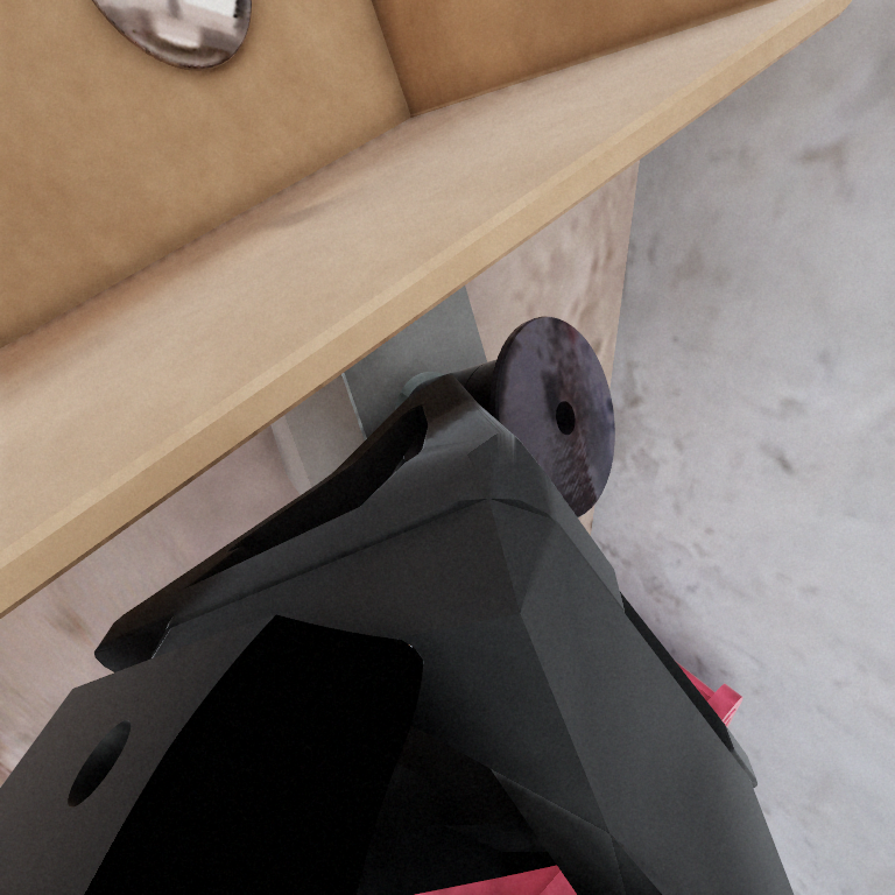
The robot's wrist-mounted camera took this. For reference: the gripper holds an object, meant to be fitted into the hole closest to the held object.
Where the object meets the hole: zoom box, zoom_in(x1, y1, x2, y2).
zoom_in(330, 280, 630, 580)
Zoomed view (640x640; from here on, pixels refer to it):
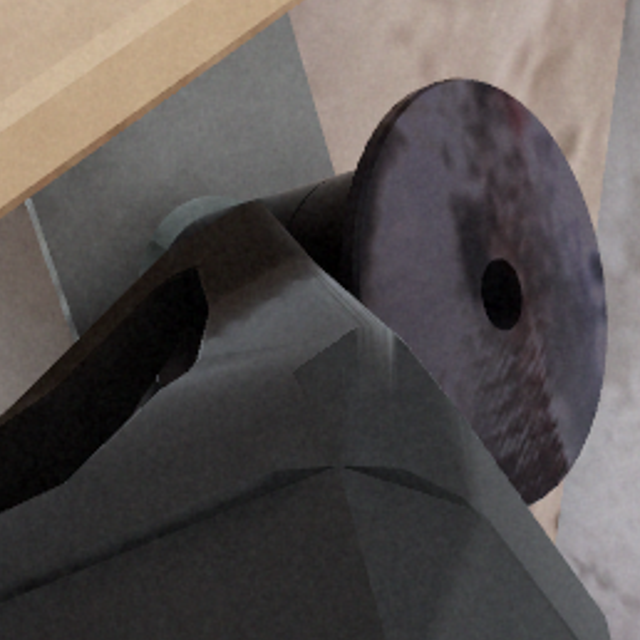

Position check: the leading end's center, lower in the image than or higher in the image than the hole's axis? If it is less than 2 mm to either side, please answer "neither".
lower

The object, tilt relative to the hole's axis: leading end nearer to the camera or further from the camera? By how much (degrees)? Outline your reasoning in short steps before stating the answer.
If it were straight, the object would be seen about 45° from end-on
It's seen about 42° from end-on
Its tail end leans 45 - 42 = 3° nearer to the camera, so its leading end points further from the camera
Answer: further, 3 deg

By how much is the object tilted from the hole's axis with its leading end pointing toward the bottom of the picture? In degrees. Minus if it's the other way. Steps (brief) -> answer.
Leading end at [242, 330]
30 mm back along its center line: [404, 308]
If it were straight, that would be at [413, 299]
The difference has a component of 7.0 px toward the bottom of the picture
At about 8.2 px/mm, that's 7.0 / 8.2 = 0.9 mm
Its tail end leans asin(0.9 / 30) = 2° that way, so its leading end points toward the top of the picture
Answer: -2

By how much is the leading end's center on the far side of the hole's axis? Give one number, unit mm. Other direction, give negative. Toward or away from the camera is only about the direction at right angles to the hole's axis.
-5.6
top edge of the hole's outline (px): [210, 195]
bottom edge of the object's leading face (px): [262, 448]
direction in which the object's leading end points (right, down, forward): [-0.66, 0.07, 0.74]
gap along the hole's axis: 6.7 mm
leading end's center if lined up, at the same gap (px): [264, 309]
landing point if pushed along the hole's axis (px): [211, 336]
